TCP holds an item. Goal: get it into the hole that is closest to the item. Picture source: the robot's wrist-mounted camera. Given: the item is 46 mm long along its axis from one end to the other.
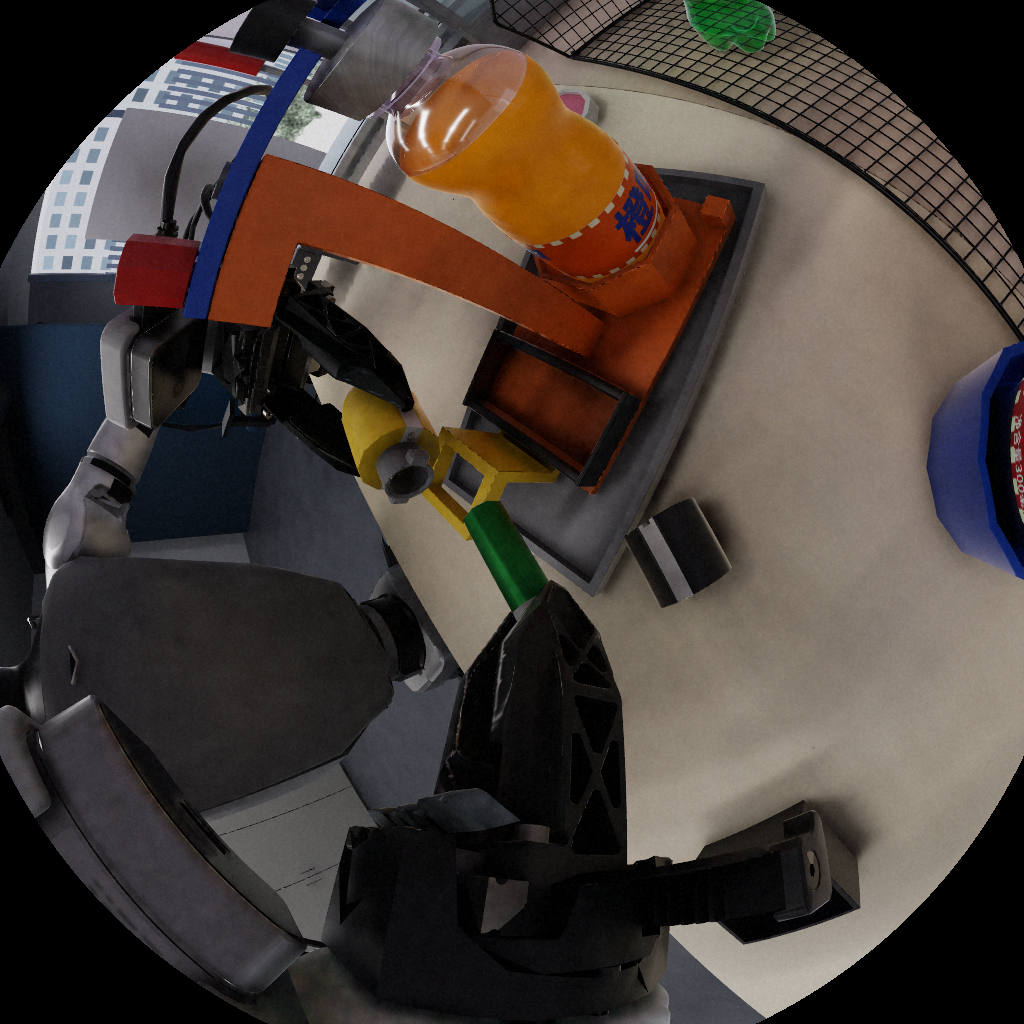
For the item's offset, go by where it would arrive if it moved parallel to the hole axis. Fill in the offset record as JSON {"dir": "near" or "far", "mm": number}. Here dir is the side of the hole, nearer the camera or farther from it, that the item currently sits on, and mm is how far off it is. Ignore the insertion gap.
{"dir": "near", "mm": 1.7}
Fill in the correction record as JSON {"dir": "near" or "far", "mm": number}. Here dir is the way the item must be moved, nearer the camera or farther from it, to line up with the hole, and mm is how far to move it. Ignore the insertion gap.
{"dir": "far", "mm": 1.7}
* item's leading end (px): (482, 512)
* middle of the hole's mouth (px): (409, 482)
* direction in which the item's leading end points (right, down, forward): [-0.46, -0.76, 0.45]
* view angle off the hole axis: 52.7°
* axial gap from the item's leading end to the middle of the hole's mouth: 26.8 mm
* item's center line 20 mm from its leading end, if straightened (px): (509, 560)
